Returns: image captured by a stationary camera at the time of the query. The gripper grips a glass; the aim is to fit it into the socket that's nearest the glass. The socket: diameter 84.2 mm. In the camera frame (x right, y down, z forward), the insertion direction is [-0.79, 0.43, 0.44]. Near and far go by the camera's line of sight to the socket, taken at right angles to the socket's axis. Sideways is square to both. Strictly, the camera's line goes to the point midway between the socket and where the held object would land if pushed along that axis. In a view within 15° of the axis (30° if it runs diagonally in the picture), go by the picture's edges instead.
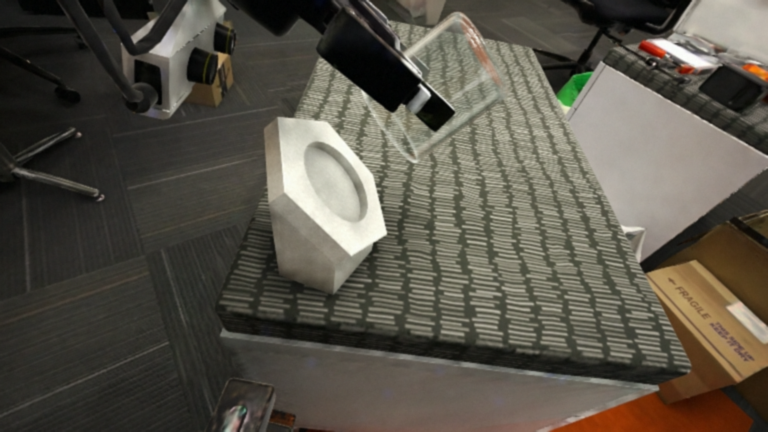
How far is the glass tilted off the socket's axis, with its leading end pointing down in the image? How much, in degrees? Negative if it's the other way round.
3

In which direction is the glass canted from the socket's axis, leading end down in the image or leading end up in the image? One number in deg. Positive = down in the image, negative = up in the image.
3

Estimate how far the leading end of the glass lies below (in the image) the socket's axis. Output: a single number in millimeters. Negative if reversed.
-16

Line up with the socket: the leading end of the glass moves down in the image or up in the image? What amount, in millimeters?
Down, 16 mm

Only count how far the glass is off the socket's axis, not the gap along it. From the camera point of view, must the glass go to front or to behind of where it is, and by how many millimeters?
To front, 11 mm

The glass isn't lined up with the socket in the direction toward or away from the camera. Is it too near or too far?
Too far

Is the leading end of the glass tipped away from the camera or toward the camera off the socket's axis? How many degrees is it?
Toward, 7°
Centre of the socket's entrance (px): (338, 181)
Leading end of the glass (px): (389, 124)
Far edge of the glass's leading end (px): (396, 121)
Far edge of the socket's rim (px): (354, 169)
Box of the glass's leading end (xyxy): [359, 84, 416, 163]
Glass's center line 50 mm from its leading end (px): (438, 87)
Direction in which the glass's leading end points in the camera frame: [-0.79, 0.51, 0.33]
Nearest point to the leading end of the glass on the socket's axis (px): (397, 143)
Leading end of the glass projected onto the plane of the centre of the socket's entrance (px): (333, 163)
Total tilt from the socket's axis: 8°
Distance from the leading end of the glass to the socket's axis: 20 mm
